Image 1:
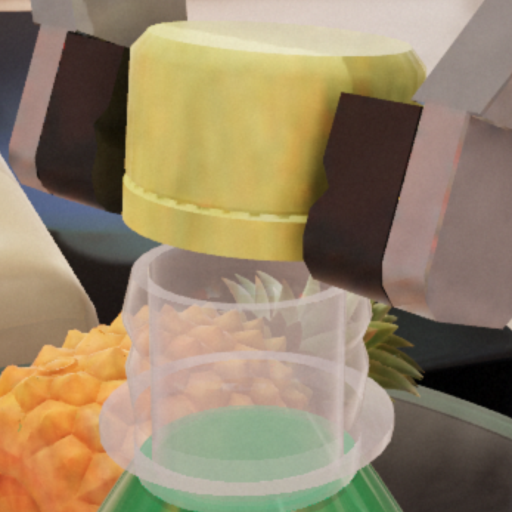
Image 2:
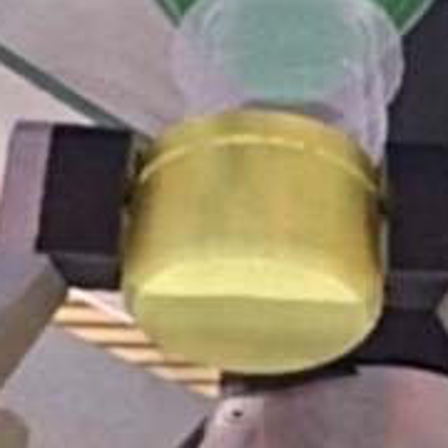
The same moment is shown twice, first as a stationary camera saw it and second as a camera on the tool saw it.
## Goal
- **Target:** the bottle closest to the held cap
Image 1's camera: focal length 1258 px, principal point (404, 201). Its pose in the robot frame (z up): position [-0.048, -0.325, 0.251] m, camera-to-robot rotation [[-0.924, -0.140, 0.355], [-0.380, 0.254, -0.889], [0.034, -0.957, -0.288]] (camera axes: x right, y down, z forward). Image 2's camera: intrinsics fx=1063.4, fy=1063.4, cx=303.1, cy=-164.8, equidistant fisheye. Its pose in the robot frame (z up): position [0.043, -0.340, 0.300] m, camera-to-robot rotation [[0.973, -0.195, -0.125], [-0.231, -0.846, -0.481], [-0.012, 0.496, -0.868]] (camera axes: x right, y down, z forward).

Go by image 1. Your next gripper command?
Tilt the held cap's back end 3° to the left and 3° toward the viewer, pivoting on its leading end. Move the held cap 2 mm to the left. Then guide it straight on.
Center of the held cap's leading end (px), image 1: (271, 218)
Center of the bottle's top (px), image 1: (248, 267)
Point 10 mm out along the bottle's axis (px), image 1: (248, 179)
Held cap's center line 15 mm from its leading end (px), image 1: (279, 78)
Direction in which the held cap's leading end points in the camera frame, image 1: [-0.08, 0.97, 0.23]
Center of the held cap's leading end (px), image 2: (257, 190)
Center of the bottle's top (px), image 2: (283, 154)
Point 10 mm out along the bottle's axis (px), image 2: (281, 212)
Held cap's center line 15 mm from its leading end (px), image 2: (251, 289)
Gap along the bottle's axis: 6 mm
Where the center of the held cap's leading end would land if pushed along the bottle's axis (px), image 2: (259, 155)
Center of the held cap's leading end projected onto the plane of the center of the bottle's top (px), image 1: (271, 273)
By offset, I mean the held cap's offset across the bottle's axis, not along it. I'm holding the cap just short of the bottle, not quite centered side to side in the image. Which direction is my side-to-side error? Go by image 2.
Leftward.
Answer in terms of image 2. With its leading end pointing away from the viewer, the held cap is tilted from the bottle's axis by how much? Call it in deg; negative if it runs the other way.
-4
